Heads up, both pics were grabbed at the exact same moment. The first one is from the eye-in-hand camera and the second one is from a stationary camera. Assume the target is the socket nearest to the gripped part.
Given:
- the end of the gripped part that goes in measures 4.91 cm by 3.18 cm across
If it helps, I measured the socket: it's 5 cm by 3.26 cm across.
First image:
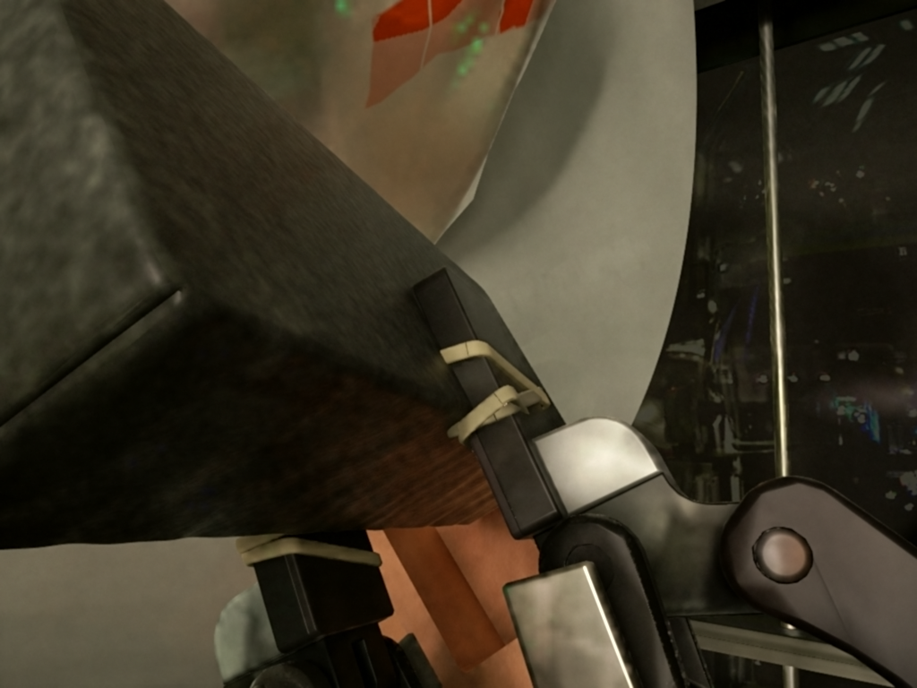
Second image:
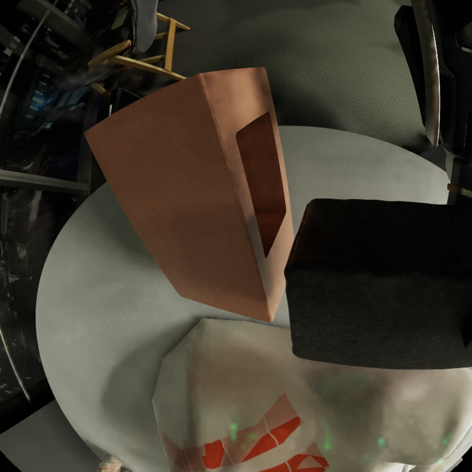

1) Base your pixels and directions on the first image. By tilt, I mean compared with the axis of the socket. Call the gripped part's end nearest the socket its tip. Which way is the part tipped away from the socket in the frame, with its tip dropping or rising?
rising
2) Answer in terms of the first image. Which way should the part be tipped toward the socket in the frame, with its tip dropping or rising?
dropping
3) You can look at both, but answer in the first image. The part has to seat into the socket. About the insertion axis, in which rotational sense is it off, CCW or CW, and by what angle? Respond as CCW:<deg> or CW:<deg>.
CW:6
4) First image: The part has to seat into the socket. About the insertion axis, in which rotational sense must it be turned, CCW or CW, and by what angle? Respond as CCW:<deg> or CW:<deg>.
CCW:6
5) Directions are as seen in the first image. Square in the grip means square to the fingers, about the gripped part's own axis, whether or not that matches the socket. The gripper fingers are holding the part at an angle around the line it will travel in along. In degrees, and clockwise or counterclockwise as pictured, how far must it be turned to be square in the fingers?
4 degrees, clockwise
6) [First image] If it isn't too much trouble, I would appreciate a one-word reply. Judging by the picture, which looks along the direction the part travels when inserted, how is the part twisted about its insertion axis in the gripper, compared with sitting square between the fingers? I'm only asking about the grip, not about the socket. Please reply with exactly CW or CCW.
CCW
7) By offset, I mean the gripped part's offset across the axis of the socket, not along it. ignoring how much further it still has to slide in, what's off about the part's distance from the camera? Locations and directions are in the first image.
it's too close
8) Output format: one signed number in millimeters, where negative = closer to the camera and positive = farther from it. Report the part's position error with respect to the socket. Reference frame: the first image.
-1
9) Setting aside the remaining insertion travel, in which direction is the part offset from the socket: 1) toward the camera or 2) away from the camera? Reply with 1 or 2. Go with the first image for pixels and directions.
1
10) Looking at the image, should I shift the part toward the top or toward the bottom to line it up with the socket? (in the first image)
Shift it toward the bottom of the image.
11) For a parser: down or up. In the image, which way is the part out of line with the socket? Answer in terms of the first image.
up
